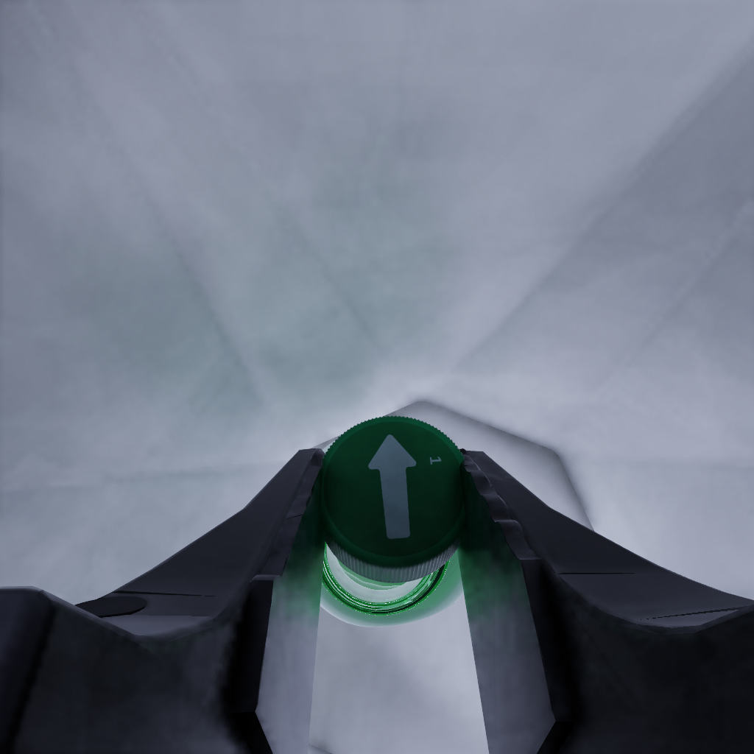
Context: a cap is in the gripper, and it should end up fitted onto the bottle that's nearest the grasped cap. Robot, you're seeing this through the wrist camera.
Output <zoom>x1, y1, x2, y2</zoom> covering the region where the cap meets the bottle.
<zoom>210, 340, 520, 650</zoom>
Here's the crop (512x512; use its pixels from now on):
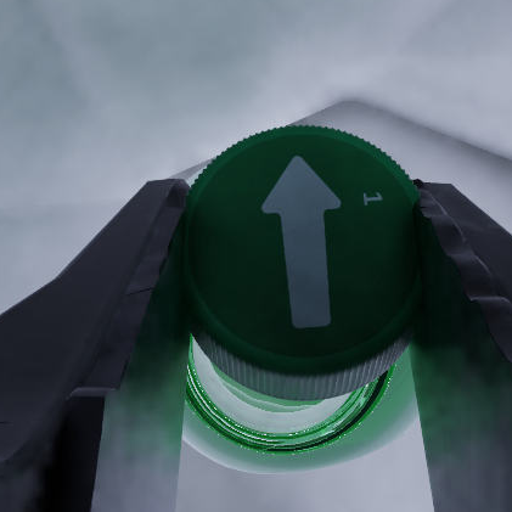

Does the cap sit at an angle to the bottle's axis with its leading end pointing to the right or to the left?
Left

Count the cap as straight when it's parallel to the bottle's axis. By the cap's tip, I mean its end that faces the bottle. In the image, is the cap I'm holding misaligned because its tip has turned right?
No

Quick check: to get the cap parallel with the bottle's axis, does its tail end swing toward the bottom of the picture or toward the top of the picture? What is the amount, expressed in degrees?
20° down

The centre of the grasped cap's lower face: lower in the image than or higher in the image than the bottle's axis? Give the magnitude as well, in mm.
9.0 mm higher

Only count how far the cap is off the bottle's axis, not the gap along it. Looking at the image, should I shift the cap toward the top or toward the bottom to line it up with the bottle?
Shift it toward the bottom of the image.

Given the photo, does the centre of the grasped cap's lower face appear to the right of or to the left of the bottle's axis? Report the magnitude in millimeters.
3.2 mm right

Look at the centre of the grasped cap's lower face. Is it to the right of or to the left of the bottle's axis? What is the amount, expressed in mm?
3.2 mm right

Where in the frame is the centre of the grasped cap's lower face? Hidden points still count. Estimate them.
(302, 275)

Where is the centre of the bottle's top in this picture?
(278, 344)

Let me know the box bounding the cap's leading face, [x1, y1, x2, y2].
[178, 160, 427, 402]

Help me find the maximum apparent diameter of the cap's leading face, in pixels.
249

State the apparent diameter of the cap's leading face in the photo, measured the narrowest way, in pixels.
239

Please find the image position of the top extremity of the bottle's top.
(278, 244)

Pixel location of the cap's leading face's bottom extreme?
(303, 402)

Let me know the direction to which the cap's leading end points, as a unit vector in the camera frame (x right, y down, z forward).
[0.00, 0.47, 0.88]

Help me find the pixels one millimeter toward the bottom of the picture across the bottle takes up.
8.1

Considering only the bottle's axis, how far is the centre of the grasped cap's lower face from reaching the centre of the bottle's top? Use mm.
Can't tell exactly when looking along the axis: roughly 0 to 15 mm. A side view would settle it.

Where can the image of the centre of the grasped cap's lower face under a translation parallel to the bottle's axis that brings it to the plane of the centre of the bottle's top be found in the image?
(303, 272)

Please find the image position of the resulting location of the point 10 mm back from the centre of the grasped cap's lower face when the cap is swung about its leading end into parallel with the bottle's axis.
(301, 279)
